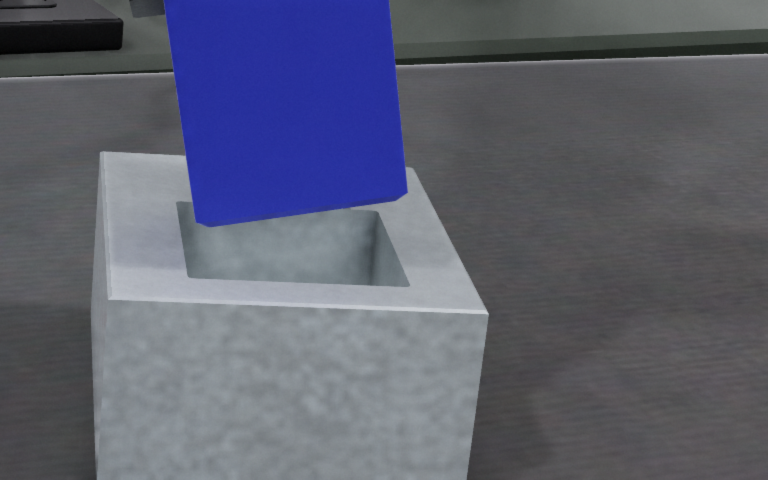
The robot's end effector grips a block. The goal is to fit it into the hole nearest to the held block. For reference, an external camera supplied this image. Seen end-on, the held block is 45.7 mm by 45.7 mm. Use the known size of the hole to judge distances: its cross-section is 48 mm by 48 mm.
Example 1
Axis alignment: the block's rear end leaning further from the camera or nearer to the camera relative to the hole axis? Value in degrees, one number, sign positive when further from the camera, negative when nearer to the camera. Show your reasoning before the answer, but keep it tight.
If it were straight, the block would be seen about 71° from end-on
It's seen about 70° from end-on
Its rear end leans 71 - 70 = 1° nearer to the camera, so its bottom points further from the camera
Answer: -1
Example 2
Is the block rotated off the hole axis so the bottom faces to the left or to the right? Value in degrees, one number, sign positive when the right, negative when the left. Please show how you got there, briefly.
Bottom at (293, 182)
30 mm back along its center line: (277, 53)
If it were straight, that would be at (305, 52)
The difference has a component of 27.7 px to the left
At about 4.6 px/mm, that's 27.7 / 4.6 = 6.0 mm
Its rear end leans asin(6.0 / 30) = 12° that way, so its bottom points to the right
Answer: 12
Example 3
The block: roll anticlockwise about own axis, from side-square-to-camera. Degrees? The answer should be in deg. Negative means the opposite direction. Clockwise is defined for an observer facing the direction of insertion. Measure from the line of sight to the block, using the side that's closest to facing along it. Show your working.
Across its bottom, its midline runs from (193, 195) to (391, 168)
Square to the camera, that would run from (193, 193) to (392, 170)
So it's rolled about 3° anticlockwise
Answer: 3
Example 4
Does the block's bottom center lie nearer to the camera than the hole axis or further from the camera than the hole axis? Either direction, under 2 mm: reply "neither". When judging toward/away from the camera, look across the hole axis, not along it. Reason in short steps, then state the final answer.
Bottom at (293, 182), hole at (288, 242)
Gap along the axis ≈ 13.5 mm
Pushed straight in, it lands at (287, 238)
Its miss has a component of 3.9 px further from the camera
Scale that way ≈ 1.55 px/mm
Offset = 3.9 / 1.55 = 2.5 mm
Answer: Further
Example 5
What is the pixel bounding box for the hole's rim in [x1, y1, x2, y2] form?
[175, 201, 411, 287]
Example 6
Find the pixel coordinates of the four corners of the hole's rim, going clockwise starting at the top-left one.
(175, 201), (377, 210), (411, 287), (187, 278)
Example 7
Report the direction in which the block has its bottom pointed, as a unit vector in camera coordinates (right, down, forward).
[0.10, 0.92, 0.37]
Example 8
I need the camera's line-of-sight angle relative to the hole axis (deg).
70
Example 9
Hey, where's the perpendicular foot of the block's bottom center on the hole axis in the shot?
(293, 185)
